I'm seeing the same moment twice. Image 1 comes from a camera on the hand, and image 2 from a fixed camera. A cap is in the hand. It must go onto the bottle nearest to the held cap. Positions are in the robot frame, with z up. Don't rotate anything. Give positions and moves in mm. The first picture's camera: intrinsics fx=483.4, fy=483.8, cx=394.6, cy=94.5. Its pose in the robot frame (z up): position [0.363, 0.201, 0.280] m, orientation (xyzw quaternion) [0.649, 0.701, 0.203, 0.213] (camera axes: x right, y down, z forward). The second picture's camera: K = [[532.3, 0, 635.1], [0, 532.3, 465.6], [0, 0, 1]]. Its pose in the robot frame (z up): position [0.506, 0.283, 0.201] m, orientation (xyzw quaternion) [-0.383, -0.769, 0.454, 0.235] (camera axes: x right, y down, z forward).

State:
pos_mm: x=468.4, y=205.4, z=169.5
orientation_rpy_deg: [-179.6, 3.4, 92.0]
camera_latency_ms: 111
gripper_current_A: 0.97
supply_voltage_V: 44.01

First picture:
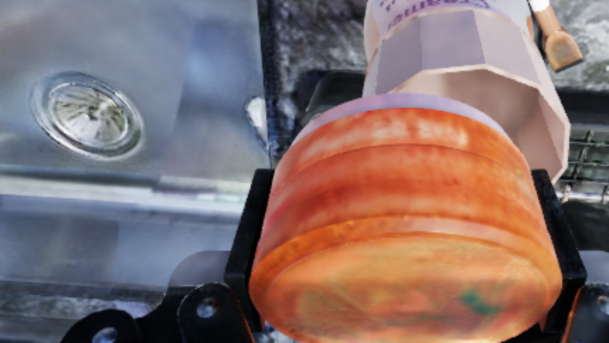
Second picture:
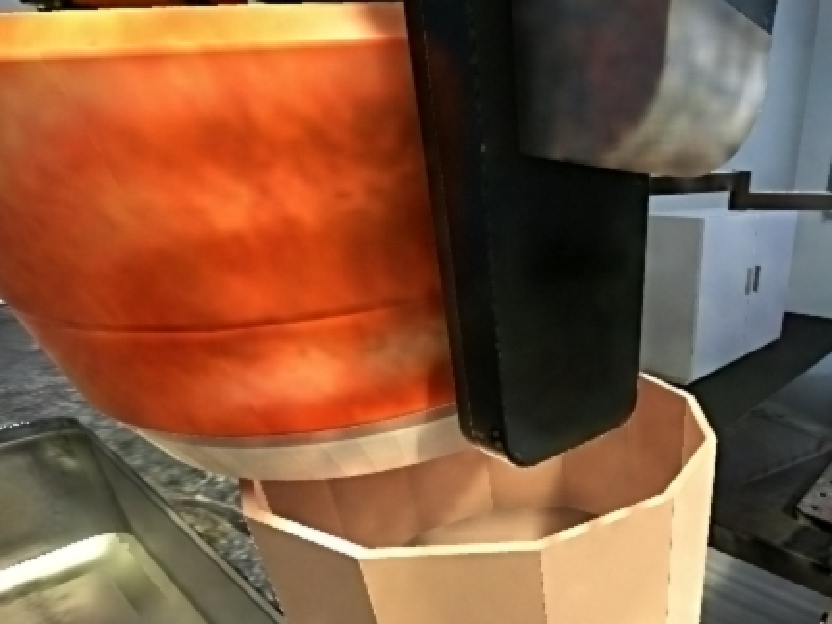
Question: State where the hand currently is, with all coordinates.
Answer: x=468.4, y=205.4, z=169.5
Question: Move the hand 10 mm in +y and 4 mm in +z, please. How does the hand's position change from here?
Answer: x=0.0, y=10.0, z=4.0
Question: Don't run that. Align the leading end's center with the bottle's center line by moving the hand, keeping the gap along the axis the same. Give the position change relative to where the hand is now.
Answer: x=-1.5, y=18.0, z=0.0
